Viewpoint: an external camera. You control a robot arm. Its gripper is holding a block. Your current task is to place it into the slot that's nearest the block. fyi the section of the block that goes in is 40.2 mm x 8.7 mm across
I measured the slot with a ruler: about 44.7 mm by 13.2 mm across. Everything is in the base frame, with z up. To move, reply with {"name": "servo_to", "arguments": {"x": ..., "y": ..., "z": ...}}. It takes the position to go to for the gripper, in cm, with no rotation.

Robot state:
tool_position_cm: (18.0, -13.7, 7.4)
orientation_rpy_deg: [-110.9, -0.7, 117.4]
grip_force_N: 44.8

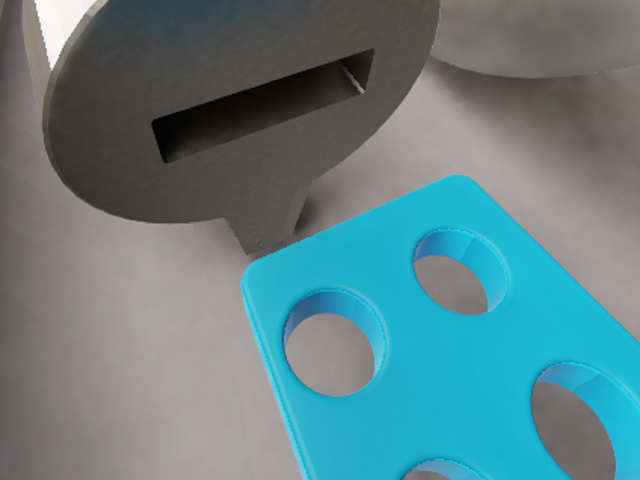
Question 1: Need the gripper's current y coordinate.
-13.7 cm
